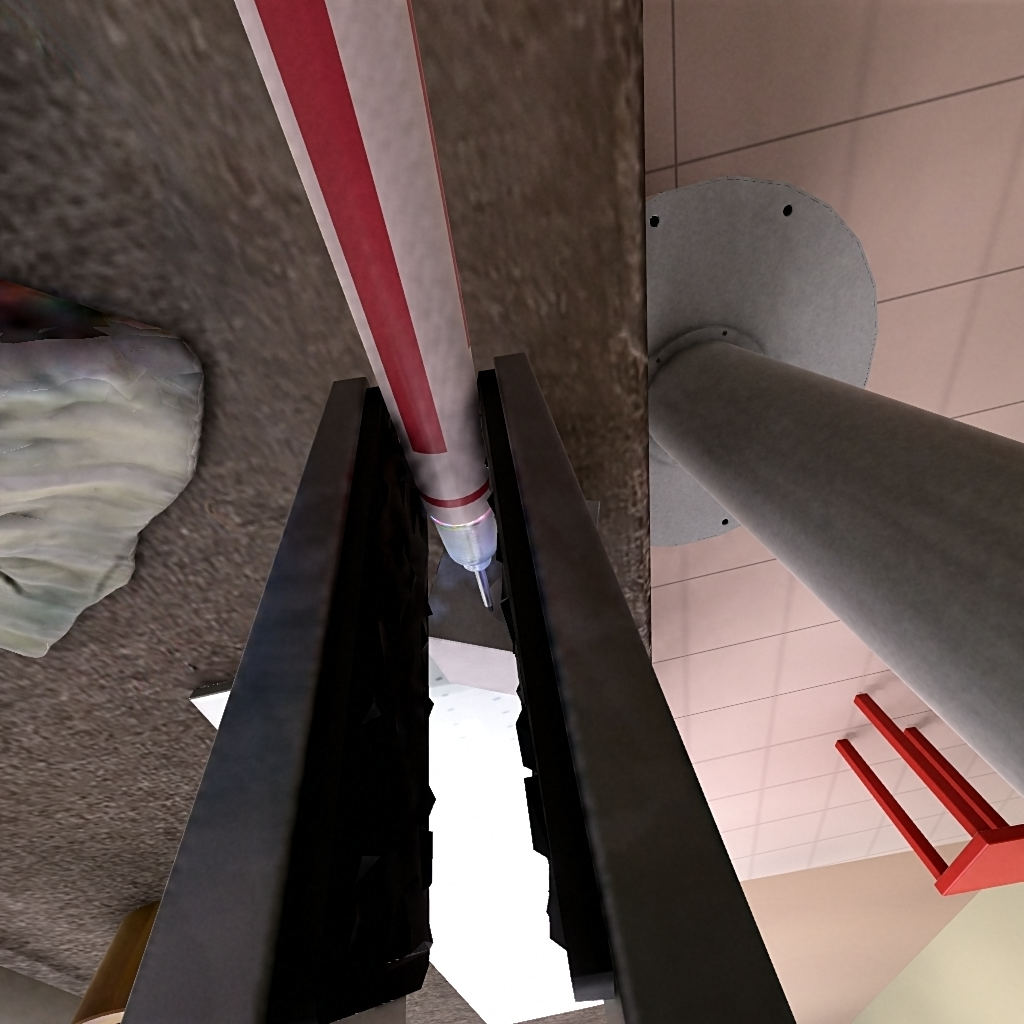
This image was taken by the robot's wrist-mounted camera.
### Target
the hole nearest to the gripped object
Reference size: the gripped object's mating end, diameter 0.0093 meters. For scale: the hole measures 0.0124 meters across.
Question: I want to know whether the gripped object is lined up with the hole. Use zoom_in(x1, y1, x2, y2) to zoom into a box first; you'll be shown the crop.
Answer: zoom_in(350, 510, 570, 730)
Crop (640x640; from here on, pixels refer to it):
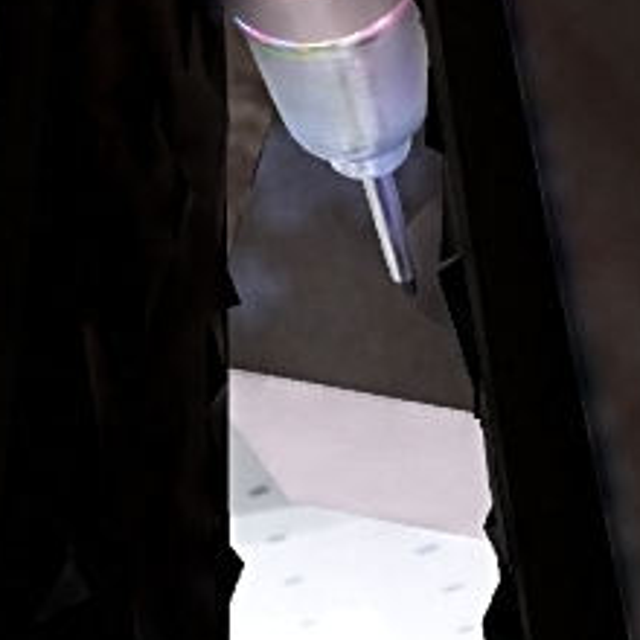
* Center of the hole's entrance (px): [480, 257]
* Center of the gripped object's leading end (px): [409, 292]
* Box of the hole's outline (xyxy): [400, 183, 561, 335]
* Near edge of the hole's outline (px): [494, 334]
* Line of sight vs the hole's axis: 22°
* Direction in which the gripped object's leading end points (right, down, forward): [0.09, 0.63, 0.77]
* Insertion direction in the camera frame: [0.05, 0.54, 0.84]
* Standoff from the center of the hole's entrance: 5 mm
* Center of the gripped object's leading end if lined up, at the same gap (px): [477, 229]
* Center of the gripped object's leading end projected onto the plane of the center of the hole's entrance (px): [415, 317]

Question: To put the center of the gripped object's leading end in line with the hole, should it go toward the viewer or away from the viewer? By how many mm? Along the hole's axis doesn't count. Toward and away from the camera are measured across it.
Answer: 4 mm away

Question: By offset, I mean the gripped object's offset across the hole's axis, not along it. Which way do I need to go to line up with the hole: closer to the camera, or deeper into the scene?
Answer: Deeper into the scene.

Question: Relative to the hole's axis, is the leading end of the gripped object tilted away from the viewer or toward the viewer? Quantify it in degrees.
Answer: 6° toward

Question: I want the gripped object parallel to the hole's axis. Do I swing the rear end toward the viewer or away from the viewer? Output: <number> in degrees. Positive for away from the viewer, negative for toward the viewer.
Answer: -6

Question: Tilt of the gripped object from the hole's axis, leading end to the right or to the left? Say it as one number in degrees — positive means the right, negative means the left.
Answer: +1

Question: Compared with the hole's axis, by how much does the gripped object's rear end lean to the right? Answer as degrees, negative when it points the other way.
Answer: -1
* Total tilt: 7°
